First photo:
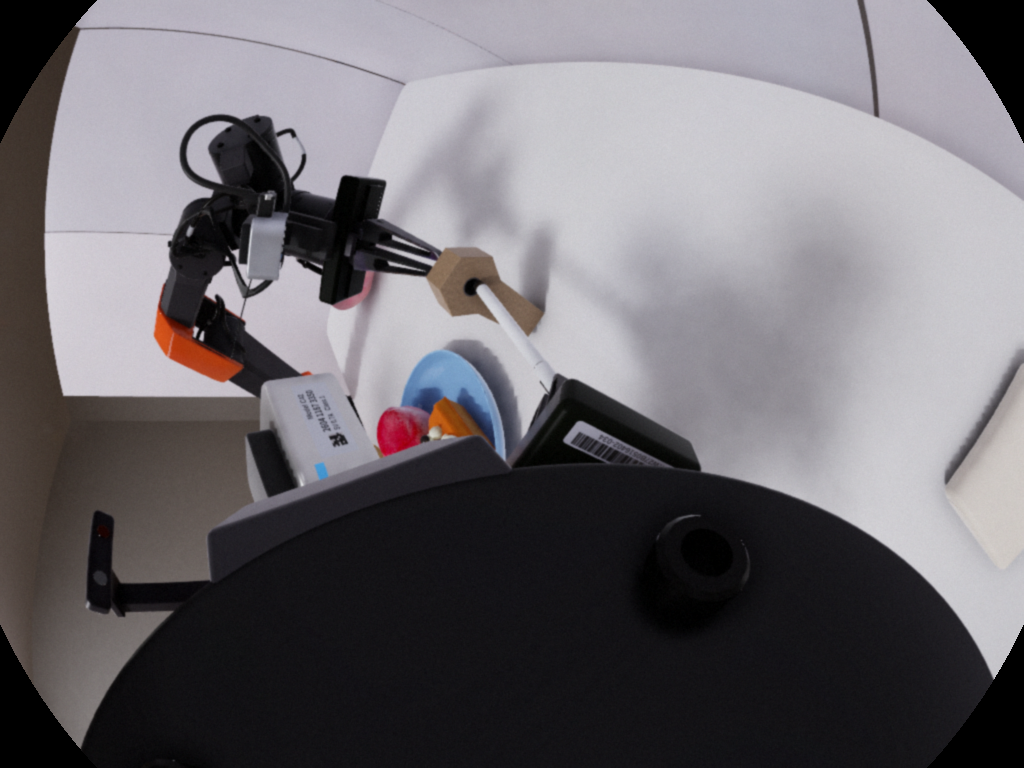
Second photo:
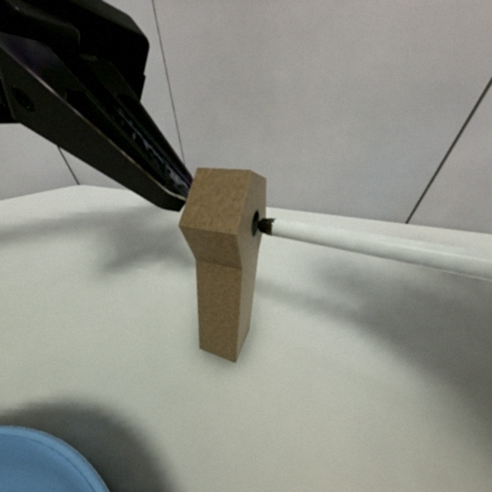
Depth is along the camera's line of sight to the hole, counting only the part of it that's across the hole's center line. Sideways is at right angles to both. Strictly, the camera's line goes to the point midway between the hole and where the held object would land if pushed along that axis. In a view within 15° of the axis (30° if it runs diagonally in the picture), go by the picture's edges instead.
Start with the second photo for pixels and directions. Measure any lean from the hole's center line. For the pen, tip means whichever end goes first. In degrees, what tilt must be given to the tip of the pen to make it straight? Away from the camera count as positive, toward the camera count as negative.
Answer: -10°

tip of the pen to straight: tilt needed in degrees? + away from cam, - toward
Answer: -10°

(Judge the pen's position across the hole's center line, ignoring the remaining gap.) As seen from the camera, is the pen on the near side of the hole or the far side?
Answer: far

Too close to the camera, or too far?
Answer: Too far.

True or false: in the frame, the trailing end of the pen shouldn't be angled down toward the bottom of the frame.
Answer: True

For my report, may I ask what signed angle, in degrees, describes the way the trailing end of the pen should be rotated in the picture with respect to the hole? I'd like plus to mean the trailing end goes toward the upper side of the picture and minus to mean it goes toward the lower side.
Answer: +2°

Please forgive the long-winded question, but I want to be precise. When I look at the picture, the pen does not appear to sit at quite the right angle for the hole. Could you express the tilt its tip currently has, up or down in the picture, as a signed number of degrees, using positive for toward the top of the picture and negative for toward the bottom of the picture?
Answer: +2°
